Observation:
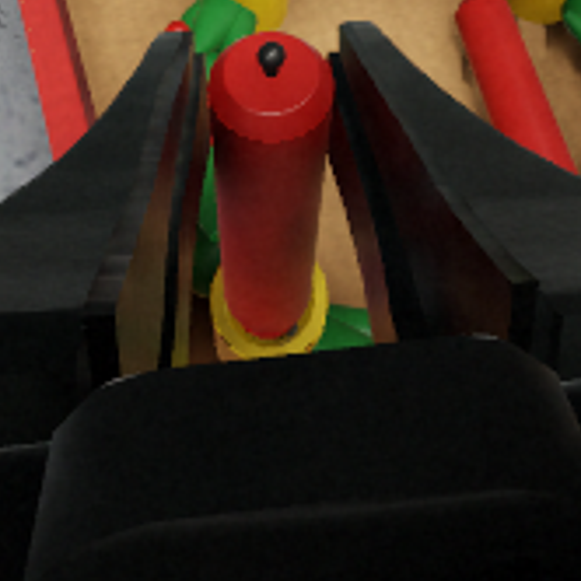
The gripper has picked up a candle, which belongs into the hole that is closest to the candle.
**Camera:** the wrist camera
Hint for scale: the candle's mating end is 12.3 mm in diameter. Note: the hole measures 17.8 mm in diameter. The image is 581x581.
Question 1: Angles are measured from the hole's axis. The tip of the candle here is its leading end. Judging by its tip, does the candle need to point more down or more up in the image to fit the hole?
up

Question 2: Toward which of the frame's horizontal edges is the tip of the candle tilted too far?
Toward the bottom edge

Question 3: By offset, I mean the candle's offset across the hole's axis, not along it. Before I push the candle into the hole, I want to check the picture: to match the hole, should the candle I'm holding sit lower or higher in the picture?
higher

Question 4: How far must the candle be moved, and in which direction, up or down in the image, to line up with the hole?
4.9 mm up

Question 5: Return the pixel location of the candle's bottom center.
[267, 306]

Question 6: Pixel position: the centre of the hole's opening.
[268, 296]

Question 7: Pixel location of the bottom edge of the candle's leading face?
[267, 341]

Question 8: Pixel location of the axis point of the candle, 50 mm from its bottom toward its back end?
[269, 181]

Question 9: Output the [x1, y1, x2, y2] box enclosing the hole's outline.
[223, 248, 314, 347]

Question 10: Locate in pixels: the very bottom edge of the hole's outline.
[268, 347]

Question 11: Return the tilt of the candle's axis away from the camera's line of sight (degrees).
19°

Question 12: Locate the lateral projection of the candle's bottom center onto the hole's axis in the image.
[269, 278]

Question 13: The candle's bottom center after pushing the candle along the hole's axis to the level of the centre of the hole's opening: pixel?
[266, 322]
